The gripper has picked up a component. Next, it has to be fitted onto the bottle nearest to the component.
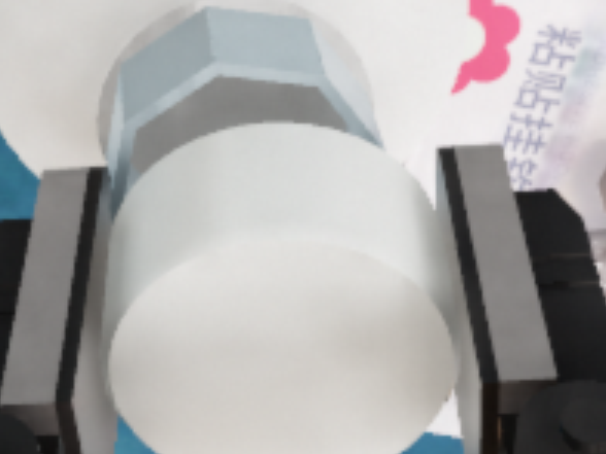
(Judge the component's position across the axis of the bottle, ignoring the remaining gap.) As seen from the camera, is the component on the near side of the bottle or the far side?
far
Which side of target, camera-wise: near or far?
Far.
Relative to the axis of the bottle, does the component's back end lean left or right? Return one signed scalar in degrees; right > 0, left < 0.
-5
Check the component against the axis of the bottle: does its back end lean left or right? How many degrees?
5 degrees left
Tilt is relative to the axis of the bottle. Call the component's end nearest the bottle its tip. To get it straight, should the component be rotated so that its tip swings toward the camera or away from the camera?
Away from the camera
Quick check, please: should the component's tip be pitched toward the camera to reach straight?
No
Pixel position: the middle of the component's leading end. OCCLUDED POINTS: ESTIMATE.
(275, 257)
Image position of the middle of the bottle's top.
(245, 186)
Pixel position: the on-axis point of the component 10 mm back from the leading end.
(278, 321)
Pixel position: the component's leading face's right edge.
(443, 238)
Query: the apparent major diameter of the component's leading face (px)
334
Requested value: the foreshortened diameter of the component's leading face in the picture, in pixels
254
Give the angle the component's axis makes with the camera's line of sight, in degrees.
41
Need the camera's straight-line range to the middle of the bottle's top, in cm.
17.2 cm
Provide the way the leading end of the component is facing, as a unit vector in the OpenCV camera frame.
[0.00, -0.56, 0.83]
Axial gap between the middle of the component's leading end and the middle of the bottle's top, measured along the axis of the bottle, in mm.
3 mm
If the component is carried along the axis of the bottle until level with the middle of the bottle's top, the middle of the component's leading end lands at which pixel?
(273, 242)
